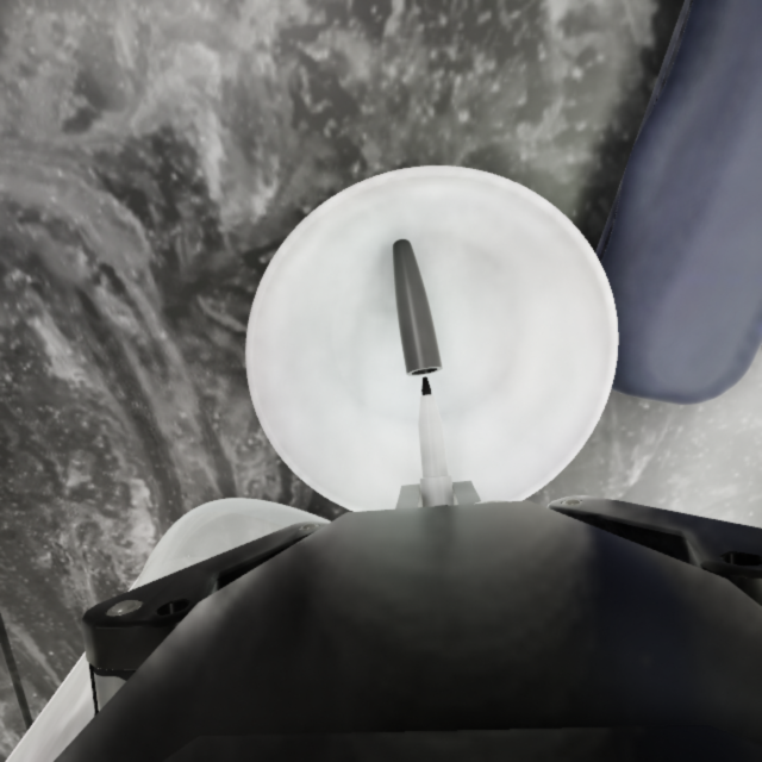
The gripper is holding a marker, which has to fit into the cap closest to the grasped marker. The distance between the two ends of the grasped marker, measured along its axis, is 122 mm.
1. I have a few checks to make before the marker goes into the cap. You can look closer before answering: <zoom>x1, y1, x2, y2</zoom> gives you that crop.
<zoom>350, 340, 470, 460</zoom>
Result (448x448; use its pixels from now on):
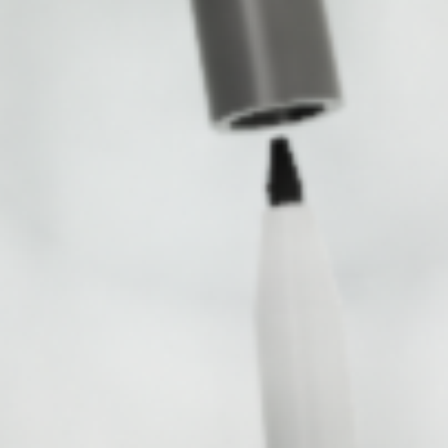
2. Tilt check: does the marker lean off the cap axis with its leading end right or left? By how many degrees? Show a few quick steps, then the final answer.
Leading end at (278, 134)
20 mm back along its center line: (301, 348)
If it were straight, that would be at (317, 346)
The difference has a component of 15.5 px left
At about 10.86 px/mm, that's 15.5 / 10.86 = 1.4 mm
Its back end leans asin(1.4 / 20) = 4° that way, so its leading end points right
Final answer: 4° right
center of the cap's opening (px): (277, 116)
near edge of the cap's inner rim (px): (276, 107)
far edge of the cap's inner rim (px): (279, 125)
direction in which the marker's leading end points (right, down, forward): [-0.09, -0.98, 0.18]
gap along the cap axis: 1.7 mm
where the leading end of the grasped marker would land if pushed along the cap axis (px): (275, 116)
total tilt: 4°
